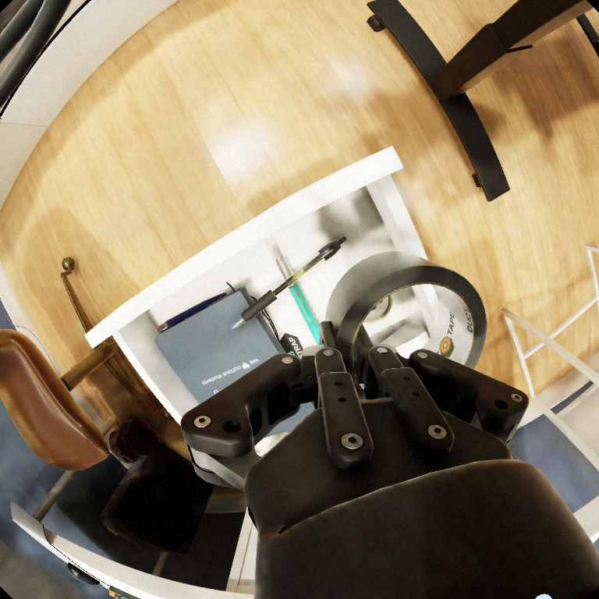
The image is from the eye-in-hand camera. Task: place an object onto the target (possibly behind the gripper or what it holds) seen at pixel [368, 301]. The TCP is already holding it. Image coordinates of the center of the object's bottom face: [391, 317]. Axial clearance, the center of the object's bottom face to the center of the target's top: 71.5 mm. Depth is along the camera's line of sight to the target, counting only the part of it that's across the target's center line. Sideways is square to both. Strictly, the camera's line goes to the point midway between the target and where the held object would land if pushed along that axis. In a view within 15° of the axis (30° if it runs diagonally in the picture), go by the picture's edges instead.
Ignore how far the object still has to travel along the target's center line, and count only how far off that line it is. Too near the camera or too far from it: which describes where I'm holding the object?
Too near the camera.

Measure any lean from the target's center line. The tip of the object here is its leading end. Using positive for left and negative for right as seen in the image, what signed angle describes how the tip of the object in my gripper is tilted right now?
6°

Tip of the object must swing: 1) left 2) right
2

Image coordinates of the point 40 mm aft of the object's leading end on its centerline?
[411, 342]

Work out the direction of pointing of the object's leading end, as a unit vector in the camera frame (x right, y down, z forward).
[-0.02, -0.31, 0.95]

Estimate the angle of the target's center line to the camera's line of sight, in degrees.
22 deg

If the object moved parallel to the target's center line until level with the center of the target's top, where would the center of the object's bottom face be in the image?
[375, 287]

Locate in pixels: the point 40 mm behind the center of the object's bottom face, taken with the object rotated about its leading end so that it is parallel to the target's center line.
[405, 344]
